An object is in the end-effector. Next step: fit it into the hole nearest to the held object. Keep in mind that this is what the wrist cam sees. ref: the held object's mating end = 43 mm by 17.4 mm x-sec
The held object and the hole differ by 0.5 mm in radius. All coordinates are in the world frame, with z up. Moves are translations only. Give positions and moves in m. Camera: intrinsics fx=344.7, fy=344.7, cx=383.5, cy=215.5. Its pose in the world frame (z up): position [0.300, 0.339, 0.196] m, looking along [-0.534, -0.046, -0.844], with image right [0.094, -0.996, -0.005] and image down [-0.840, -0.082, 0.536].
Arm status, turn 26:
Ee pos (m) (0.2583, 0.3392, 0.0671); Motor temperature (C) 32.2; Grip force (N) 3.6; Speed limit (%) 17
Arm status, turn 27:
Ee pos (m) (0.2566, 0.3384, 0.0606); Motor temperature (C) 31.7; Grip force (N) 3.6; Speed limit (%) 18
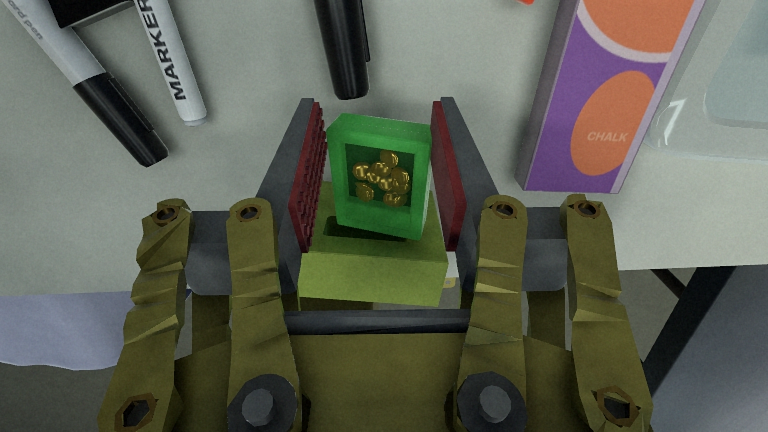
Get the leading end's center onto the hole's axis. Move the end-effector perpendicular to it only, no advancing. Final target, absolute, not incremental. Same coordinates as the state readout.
(0.2566, 0.3452, 0.0607)
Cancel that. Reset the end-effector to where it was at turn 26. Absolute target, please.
(0.2583, 0.3392, 0.0671)
